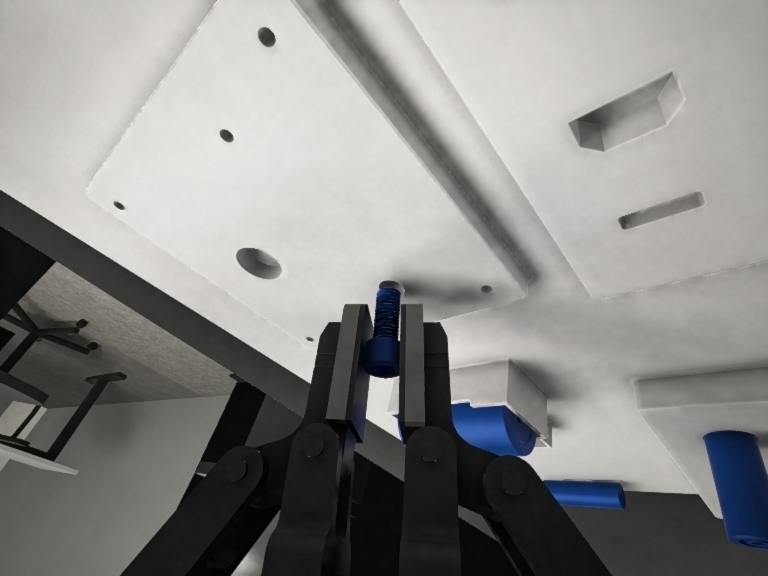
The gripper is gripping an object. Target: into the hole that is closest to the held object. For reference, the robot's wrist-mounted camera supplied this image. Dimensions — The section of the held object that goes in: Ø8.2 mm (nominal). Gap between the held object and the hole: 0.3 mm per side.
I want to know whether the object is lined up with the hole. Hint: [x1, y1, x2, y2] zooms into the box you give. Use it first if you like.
[320, 250, 460, 390]
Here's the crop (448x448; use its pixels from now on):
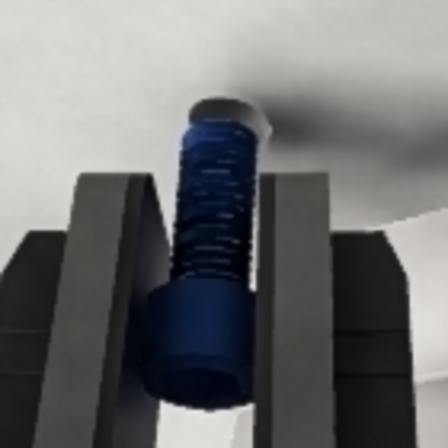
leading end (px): (220, 138)
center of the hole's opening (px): (229, 124)
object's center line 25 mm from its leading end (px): (204, 351)
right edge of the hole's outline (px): (268, 135)
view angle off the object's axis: 54.6°
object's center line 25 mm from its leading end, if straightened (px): (163, 343)
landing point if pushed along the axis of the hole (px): (226, 114)
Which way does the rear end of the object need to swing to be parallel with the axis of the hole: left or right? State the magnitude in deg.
left, 9.2°
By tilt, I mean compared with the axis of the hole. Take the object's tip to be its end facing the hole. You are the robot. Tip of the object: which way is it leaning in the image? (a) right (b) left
b
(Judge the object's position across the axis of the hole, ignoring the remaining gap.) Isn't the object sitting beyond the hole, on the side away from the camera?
No
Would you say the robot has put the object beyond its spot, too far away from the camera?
No
